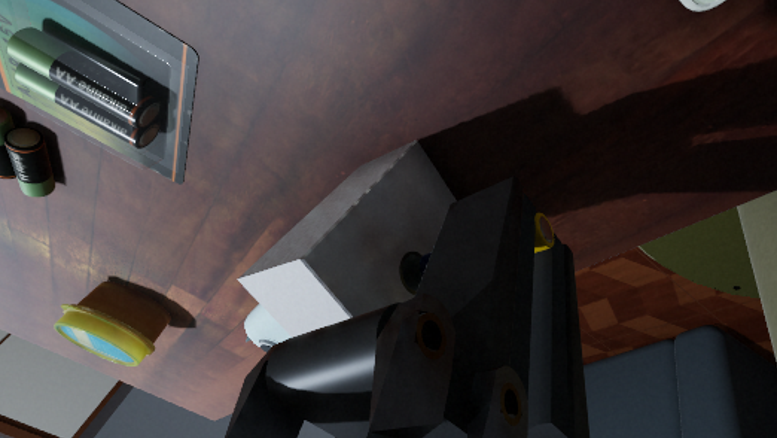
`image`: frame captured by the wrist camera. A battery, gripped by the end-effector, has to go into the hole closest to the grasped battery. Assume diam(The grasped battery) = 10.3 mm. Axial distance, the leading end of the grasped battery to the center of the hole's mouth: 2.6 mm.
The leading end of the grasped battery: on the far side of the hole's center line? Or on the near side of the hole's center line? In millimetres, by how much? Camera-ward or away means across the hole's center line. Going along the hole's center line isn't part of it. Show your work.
Leading end at (425, 270), hole at (415, 272)
Gap along the axis ≈ 2.6 mm
Pushed straight in, it lands at (420, 272)
Its miss has a component of 4.8 px to the far side
Scale that way ≈ 2.11 px/mm
Offset = 4.8 / 2.11 = 2.3 mm
Answer: 2.3 mm to the far side

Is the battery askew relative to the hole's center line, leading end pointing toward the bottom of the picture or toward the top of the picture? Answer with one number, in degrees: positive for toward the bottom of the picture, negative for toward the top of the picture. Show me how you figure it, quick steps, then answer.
Leading end at (425, 270)
30 mm back along its center line: (503, 244)
If it were straight, that would be at (502, 253)
The difference has a component of 8.6 px toward the top of the picture
At about 3.49 px/mm, that's 8.6 / 3.49 = 2.5 mm
Its rear end leans asin(2.5 / 30) = 5° that way, so its leading end points toward the bottom of the picture
Answer: +5

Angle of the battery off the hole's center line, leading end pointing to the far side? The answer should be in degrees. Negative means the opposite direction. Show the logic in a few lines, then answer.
If it were straight, the battery would be seen about 48° from end-on
It's seen about 52° from end-on
Its rear end leans 52 - 48 = 4° to the far side, so its leading end points to the near side
Answer: -4

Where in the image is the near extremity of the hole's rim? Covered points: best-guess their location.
(402, 275)

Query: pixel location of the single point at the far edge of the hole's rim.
(426, 270)

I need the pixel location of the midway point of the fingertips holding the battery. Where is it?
(511, 236)

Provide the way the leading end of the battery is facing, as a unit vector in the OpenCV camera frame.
[-0.81, 0.35, 0.48]

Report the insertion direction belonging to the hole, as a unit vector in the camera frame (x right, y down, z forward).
[-0.79, 0.27, 0.55]
